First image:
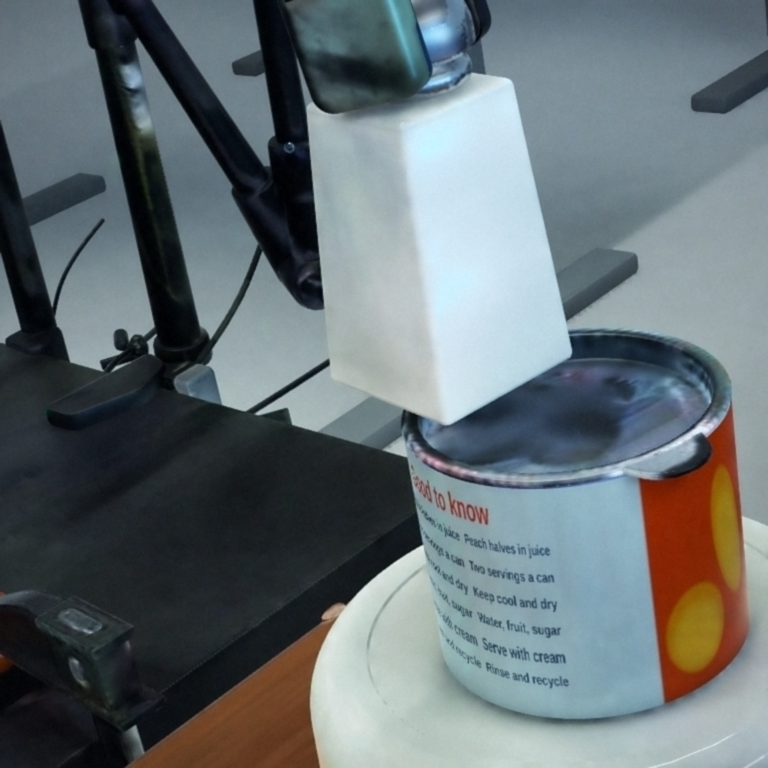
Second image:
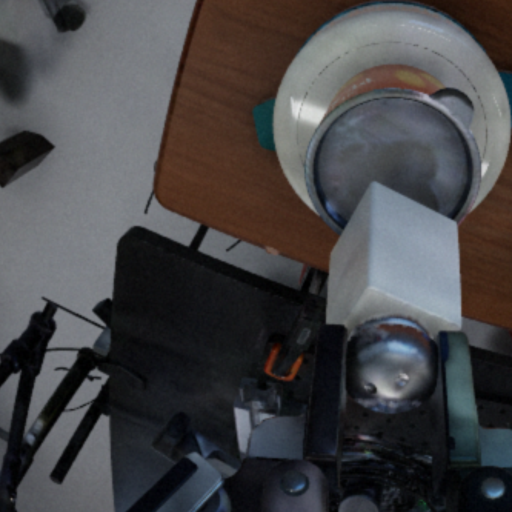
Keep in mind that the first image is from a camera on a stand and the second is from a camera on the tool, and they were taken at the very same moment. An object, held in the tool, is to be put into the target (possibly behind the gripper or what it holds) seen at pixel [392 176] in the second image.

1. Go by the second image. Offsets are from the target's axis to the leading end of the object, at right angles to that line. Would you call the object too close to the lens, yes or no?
No

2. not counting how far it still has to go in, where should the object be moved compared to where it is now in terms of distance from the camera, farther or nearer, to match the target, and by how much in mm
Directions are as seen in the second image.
nearer, 22.3 mm

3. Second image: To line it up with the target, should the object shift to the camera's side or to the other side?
the camera's side

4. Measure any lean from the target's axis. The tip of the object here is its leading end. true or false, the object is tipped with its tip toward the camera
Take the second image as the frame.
false

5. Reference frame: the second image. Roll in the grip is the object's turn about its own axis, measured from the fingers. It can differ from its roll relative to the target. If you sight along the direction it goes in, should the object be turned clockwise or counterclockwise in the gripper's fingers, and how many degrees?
Counterclockwise, 24 degrees

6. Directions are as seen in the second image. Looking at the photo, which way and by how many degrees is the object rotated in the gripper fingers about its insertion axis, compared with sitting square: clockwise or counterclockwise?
clockwise, 24°
